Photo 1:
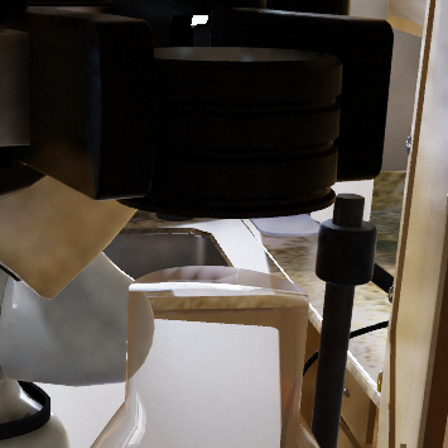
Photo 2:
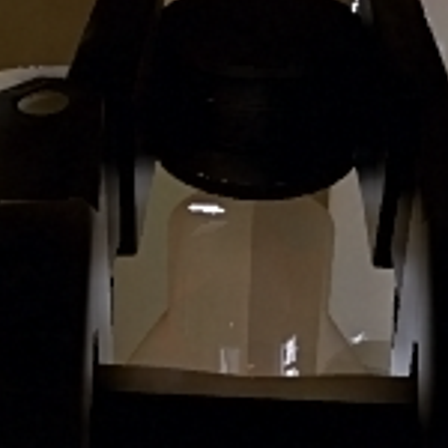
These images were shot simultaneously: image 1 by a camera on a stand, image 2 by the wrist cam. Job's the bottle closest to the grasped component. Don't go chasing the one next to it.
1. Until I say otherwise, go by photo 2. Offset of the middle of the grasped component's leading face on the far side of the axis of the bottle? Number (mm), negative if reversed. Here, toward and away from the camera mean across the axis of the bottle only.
0.0

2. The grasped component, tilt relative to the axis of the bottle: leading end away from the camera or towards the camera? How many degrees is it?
4° away
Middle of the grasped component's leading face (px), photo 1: [223, 197]
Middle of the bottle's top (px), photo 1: [218, 294]
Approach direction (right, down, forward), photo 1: [-0.04, 0.94, 0.33]
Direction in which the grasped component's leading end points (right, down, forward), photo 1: [-0.01, 0.96, 0.27]
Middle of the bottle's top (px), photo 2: [251, 224]
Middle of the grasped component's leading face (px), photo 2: [255, 142]
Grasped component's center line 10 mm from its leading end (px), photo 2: [258, 80]
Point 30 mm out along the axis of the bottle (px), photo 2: [258, 36]
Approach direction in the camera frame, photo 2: [-0.03, 0.92, 0.40]
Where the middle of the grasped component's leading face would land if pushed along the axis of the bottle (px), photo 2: [252, 224]
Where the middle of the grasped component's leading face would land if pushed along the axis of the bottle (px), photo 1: [217, 294]
